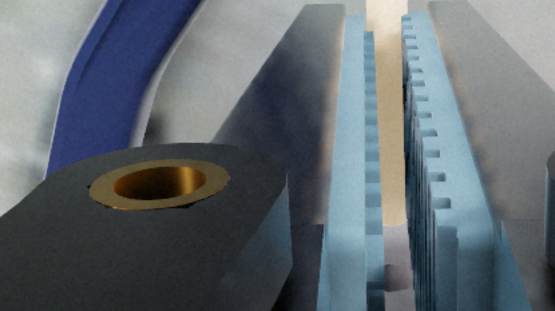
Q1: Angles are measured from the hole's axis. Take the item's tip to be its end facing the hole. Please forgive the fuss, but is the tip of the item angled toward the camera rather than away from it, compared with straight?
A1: Yes

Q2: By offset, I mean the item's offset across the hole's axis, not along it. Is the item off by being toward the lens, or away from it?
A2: Away from the lens, 2.7 mm.
